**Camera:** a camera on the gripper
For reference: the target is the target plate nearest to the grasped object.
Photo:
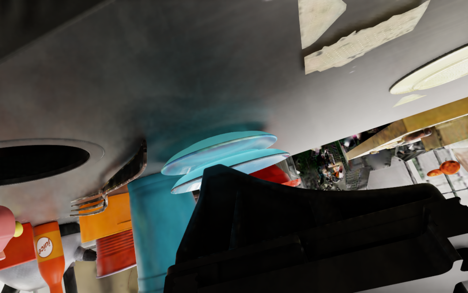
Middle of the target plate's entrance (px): (220, 157)
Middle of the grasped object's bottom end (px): (226, 160)
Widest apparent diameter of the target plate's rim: 115 px
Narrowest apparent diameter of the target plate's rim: 19 px
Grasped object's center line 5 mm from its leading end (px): (228, 166)
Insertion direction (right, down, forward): [-0.29, -0.94, 0.18]
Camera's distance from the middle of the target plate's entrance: 23.6 cm
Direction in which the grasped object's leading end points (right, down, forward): [-0.30, -0.94, 0.18]
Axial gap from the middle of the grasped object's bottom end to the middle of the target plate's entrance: 4.5 mm
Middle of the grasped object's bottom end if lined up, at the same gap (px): (222, 162)
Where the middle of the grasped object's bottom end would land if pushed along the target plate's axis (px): (225, 155)
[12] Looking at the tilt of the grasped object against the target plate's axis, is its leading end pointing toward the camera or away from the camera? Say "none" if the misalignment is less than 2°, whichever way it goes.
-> none
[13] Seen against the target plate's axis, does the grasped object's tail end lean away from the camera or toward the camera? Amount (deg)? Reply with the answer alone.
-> 0°
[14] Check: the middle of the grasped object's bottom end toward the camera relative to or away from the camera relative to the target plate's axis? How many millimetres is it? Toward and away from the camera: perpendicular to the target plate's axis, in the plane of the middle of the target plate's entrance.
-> Unclear from this view: somewhere between 23.0 mm toward and 1.0 mm toward. A closer look or another angle would help.
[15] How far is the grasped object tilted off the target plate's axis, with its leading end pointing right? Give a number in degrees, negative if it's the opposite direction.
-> -1
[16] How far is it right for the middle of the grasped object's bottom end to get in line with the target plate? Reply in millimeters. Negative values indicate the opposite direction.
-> -4.3
